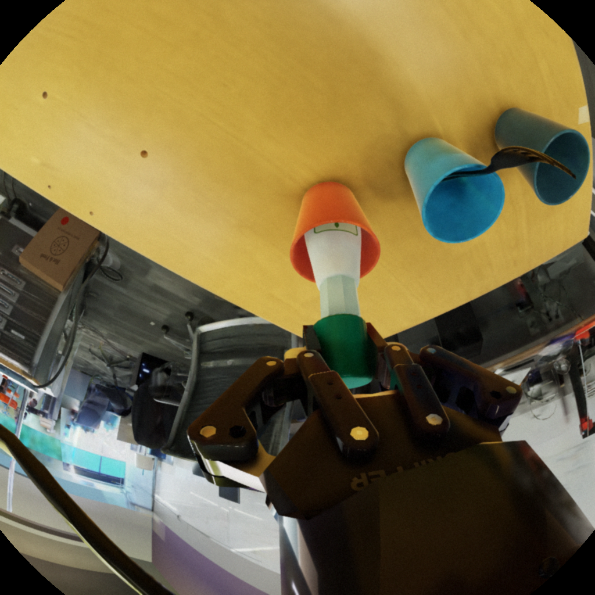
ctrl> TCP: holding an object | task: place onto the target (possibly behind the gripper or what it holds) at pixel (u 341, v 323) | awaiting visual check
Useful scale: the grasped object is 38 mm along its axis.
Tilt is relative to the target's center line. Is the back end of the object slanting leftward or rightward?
It slants rightward.

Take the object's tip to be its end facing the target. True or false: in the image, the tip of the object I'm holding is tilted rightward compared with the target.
False

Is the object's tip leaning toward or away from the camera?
It's leaning toward the camera.

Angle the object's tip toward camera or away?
away

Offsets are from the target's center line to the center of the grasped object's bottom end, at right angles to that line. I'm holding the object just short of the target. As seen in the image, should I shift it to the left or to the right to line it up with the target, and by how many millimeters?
To the right, 1.9 mm

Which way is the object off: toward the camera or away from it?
Toward the camera, 13.3 mm.

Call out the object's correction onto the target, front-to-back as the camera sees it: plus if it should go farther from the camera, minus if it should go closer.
+13.3 mm
